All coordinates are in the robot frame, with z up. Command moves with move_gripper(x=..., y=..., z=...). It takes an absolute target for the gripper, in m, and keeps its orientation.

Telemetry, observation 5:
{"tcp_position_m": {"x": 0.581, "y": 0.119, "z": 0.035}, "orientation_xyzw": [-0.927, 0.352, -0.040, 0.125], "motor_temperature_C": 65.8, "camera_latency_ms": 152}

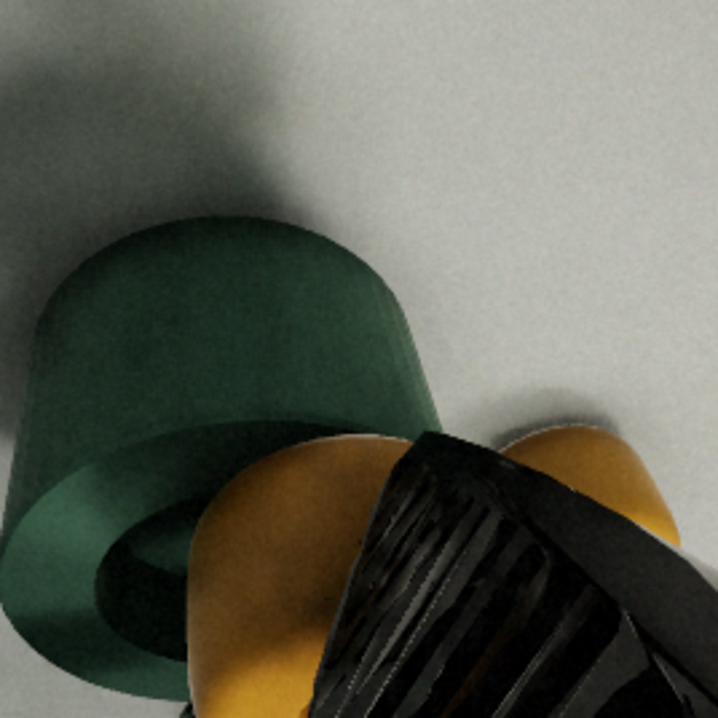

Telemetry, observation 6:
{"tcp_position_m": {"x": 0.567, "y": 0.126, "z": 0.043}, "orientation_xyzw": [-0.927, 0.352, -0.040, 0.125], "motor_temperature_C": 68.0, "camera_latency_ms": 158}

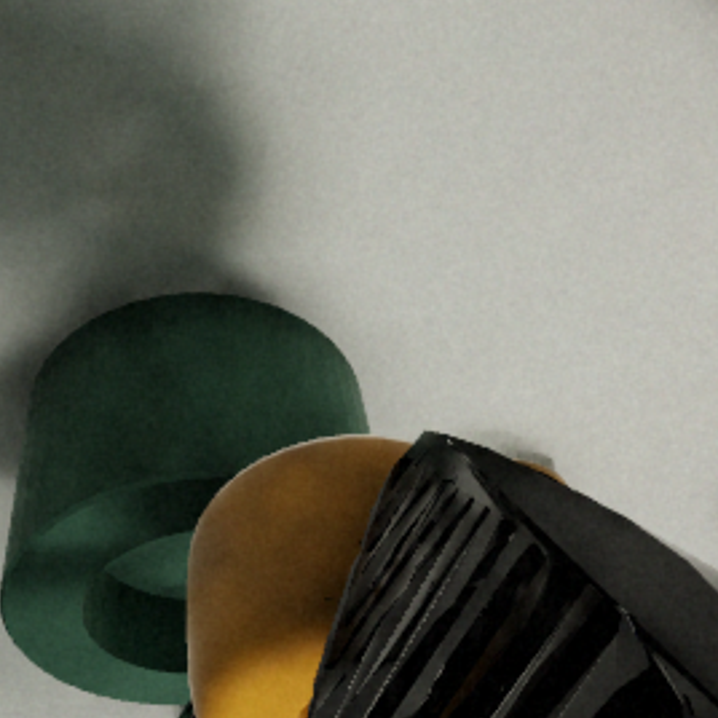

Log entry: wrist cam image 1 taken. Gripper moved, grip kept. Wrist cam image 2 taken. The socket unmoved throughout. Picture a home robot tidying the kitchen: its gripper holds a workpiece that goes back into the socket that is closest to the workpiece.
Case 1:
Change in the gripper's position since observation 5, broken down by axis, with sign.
{"x": -0.014, "y": 0.007, "z": 0.008}

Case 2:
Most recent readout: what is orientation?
[-0.927, 0.352, -0.040, 0.125]
